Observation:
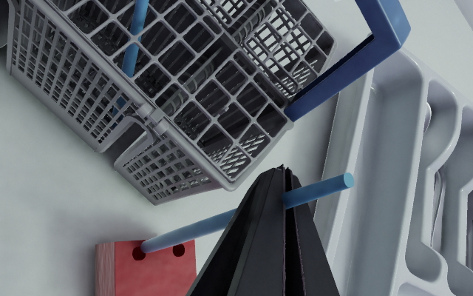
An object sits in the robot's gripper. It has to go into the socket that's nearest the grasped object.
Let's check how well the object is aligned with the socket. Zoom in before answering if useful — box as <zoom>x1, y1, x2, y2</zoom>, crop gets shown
<zoom>100, 196, 200, 296</zoom>
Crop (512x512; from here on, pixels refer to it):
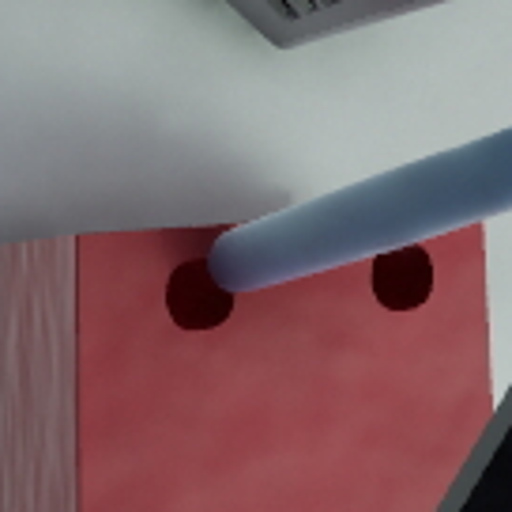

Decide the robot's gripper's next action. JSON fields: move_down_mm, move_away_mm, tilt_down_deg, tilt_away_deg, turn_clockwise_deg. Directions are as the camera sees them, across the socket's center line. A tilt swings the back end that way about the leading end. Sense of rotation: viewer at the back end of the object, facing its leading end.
{"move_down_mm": 3.6, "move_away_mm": -3.4, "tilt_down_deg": 3, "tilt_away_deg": 4, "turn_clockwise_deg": 0}
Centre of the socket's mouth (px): (200, 294)
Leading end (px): (238, 261)
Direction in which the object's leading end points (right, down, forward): [-0.44, 0.30, 0.85]
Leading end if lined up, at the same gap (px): (211, 293)
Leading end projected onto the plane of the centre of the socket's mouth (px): (228, 262)
